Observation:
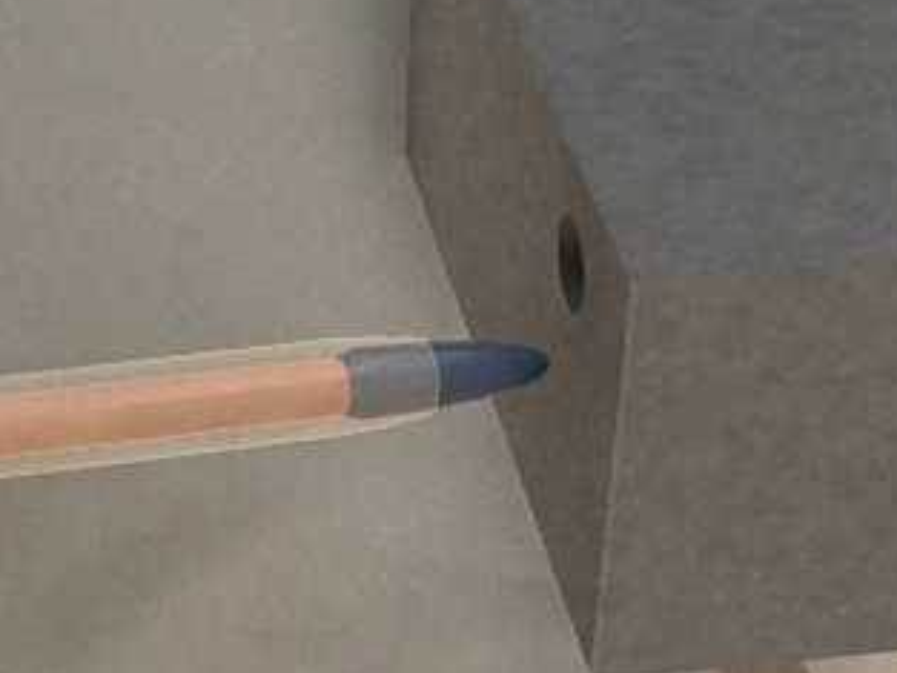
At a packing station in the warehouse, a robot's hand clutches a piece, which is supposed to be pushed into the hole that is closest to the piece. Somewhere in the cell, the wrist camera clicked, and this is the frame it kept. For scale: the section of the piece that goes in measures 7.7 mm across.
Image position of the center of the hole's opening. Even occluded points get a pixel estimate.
(570, 263)
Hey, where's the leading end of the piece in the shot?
(547, 362)
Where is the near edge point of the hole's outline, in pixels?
(583, 261)
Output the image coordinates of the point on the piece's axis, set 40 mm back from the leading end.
(82, 417)
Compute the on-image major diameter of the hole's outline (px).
104 px
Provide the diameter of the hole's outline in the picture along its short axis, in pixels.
25 px
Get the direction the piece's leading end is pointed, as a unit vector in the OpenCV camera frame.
[0.95, -0.11, 0.29]
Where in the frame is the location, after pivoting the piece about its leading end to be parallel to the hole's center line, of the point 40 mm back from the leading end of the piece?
(62, 407)
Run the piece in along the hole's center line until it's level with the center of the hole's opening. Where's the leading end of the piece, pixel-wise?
(587, 358)
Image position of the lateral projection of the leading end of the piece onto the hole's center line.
(530, 267)
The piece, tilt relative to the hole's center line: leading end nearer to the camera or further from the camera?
further
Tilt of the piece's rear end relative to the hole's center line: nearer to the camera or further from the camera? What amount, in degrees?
nearer, 14°
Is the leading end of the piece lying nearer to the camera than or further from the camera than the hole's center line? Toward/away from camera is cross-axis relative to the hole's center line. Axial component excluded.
nearer
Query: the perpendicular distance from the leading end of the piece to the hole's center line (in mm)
8.5 mm
